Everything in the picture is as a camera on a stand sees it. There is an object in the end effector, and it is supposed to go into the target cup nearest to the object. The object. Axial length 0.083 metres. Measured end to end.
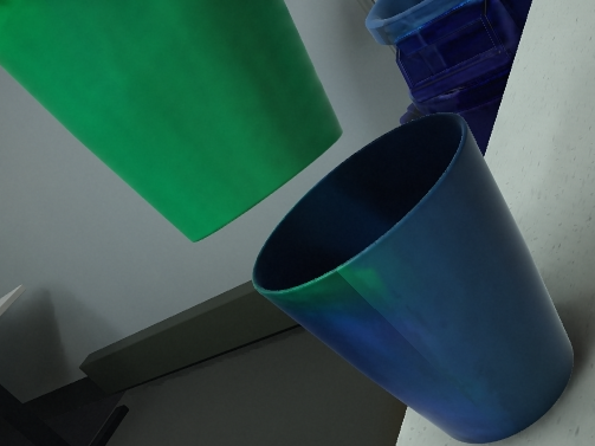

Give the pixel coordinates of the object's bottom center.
[267, 186]
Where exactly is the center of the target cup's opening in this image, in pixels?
[352, 198]
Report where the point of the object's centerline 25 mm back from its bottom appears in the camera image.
[213, 112]
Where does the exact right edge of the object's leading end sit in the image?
[343, 131]
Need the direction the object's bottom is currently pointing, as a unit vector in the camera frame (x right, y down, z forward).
[0.58, 0.80, 0.15]
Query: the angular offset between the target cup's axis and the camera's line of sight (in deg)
72
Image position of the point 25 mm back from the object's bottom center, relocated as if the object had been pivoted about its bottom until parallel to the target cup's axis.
[207, 116]
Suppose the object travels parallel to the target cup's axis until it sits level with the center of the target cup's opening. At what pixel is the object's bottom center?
[316, 243]
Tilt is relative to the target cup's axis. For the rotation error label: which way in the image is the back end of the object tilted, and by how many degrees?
Right, 4°
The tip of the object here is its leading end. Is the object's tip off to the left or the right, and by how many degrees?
The left, 4°
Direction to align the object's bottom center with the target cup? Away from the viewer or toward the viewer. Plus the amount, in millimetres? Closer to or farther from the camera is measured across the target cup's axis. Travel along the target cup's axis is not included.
10.8 mm away
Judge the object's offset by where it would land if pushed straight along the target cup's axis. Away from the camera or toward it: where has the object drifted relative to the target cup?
Toward it
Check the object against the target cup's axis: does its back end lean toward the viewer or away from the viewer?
Away
